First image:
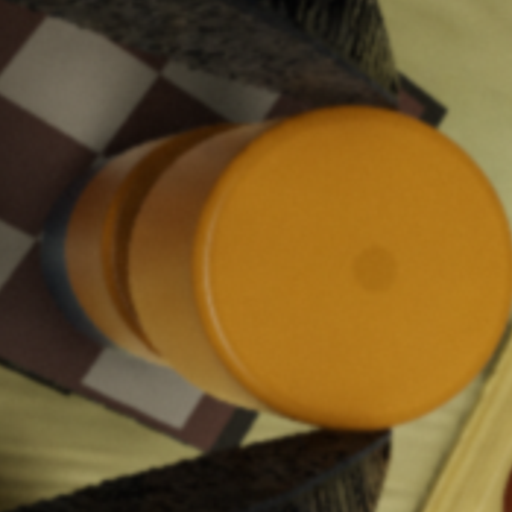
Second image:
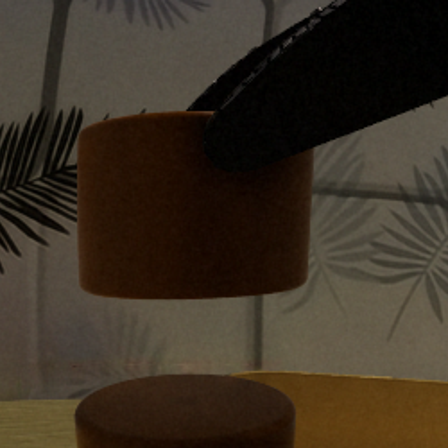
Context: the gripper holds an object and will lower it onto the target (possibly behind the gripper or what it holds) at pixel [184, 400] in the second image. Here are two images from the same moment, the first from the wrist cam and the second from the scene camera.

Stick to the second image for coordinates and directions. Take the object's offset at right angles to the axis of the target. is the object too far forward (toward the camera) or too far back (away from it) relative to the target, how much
too far back, 3.2 mm

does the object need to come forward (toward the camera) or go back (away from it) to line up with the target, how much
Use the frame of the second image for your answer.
forward, 3.2 mm
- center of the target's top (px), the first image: (255, 253)
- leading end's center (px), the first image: (289, 267)
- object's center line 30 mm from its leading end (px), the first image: (357, 269)
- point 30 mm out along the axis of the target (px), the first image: (308, 254)
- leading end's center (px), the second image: (193, 283)
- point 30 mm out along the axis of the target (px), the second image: (185, 276)
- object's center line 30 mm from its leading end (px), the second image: (195, 156)
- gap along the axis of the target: 27.8 mm
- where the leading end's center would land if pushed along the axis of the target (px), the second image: (192, 396)
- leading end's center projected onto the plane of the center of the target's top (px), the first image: (241, 266)

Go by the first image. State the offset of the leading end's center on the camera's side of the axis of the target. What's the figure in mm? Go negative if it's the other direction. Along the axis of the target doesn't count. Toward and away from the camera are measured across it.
2.7

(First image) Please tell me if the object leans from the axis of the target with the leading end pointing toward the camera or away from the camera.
toward

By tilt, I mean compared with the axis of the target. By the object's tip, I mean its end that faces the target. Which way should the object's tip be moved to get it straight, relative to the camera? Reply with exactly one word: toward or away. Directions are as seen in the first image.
away
